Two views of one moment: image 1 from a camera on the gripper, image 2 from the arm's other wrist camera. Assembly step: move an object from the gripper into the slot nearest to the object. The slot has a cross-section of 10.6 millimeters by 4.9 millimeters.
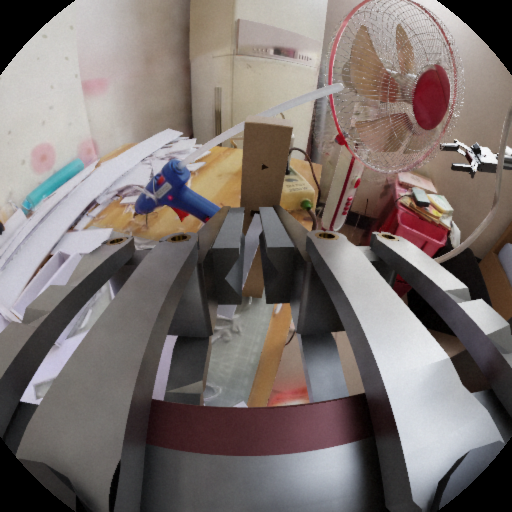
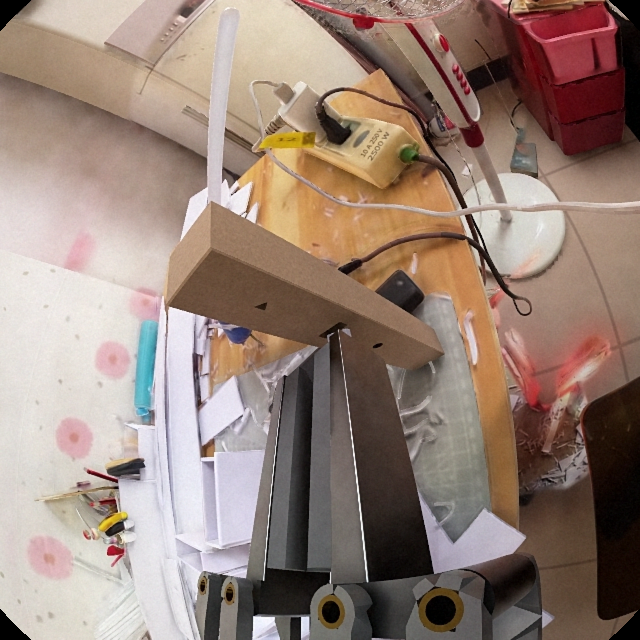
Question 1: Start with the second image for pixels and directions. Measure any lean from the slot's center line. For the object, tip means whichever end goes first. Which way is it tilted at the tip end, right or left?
right
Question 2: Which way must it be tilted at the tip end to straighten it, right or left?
left
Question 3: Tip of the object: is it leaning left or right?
Right.
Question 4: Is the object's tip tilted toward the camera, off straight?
Yes.
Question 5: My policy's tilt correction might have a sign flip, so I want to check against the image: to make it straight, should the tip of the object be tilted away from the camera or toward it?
The tip should be tilted away from the camera.
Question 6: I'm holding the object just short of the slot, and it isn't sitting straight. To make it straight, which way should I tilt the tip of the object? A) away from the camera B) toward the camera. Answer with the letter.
A
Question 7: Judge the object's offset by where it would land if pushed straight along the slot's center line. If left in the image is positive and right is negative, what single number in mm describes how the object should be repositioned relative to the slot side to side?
+1.6 mm
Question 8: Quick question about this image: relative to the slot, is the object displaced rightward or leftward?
It's displaced rightward.
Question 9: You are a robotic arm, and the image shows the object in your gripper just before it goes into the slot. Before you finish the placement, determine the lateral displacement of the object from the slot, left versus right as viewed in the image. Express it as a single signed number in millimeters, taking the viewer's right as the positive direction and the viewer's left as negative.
+1.6 mm
